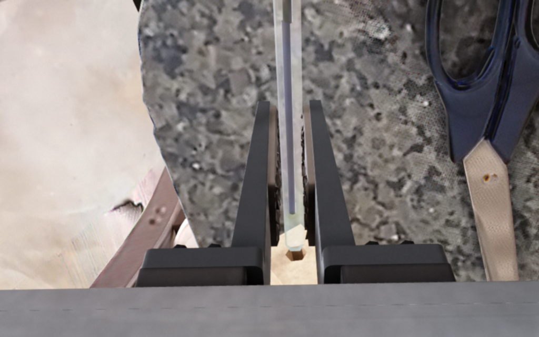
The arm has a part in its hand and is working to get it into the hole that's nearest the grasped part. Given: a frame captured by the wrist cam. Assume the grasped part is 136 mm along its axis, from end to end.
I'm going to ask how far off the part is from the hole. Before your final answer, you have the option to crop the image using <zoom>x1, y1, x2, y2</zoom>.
<zoom>250, 190, 350, 290</zoom>
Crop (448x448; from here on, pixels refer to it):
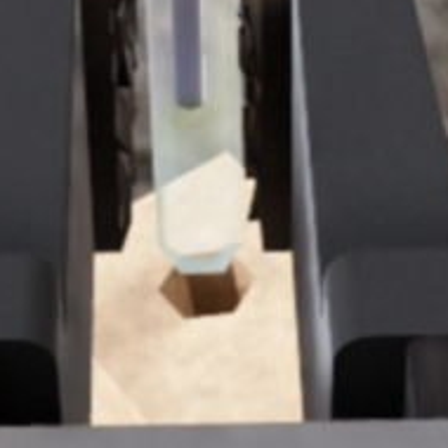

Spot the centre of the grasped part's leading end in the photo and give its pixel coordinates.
(200,245)

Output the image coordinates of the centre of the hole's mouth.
(207,283)

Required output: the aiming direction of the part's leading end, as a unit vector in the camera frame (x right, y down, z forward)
[0.05, 0.74, 0.67]

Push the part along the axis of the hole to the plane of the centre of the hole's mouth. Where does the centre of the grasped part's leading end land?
(206,272)

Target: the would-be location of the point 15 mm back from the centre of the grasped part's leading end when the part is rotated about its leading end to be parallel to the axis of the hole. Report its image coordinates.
(175,131)

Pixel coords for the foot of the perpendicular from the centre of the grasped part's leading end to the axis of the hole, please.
(201,257)

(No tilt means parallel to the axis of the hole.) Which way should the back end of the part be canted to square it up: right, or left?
It should be canted left.

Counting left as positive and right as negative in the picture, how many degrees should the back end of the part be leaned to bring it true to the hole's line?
6.6°

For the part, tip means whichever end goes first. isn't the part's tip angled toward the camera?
no

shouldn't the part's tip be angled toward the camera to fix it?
yes

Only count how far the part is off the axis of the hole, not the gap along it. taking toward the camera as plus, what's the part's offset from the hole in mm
-1.5 mm

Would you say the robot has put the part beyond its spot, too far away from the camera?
Yes
